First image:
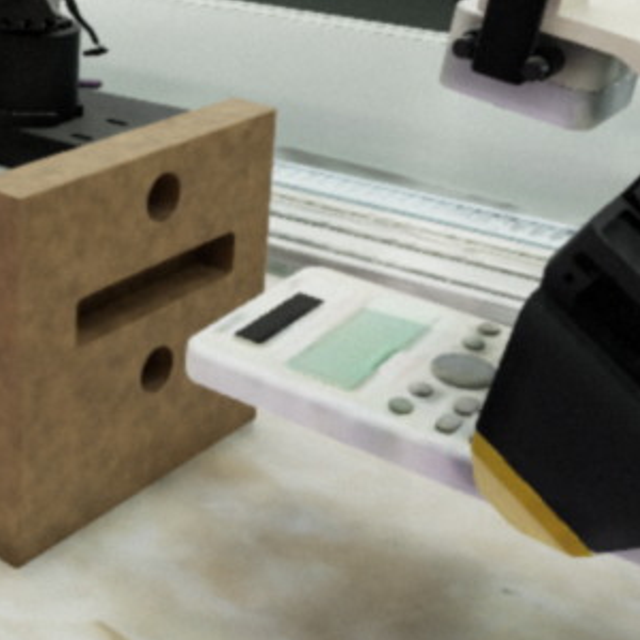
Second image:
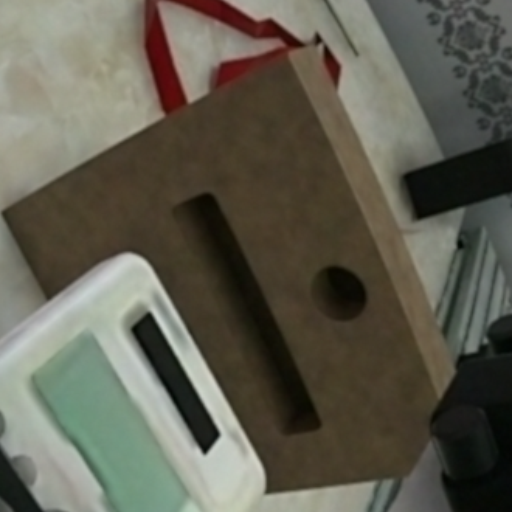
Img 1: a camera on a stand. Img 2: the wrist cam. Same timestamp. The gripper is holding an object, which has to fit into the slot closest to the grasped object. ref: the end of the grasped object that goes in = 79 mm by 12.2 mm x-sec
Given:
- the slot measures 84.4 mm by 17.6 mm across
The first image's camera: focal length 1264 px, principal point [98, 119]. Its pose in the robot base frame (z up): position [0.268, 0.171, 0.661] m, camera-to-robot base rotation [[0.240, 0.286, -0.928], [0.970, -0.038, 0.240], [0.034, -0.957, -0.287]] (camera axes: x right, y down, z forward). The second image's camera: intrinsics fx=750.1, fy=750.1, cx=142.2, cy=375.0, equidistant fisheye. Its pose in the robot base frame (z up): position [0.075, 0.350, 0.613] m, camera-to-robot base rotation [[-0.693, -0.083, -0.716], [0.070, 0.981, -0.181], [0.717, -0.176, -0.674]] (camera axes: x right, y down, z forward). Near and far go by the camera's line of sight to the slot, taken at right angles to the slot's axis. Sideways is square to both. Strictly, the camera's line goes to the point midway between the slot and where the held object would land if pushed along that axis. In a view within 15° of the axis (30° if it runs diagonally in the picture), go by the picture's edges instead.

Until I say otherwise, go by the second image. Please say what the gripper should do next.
Tilt the object's rear end 3° toward the top of the picture, pivoting on its leading end. Move the object 2.2 mm away from the viewer. Then push it straight in.
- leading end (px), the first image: [247, 315]
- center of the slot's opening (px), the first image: [160, 285]
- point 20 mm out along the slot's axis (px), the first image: [206, 303]
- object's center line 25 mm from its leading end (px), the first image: [315, 339]
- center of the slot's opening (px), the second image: [249, 320]
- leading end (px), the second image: [195, 373]
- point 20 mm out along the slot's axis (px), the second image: [220, 348]
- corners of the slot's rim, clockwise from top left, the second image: [168, 208], [212, 188], [325, 429], [280, 437]
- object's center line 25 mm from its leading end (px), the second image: [149, 425]
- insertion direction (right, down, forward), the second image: [0.54, -0.47, 0.70]
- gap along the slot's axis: 37.2 mm
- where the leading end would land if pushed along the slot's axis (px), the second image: [254, 316]
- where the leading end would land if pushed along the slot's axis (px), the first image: [159, 280]
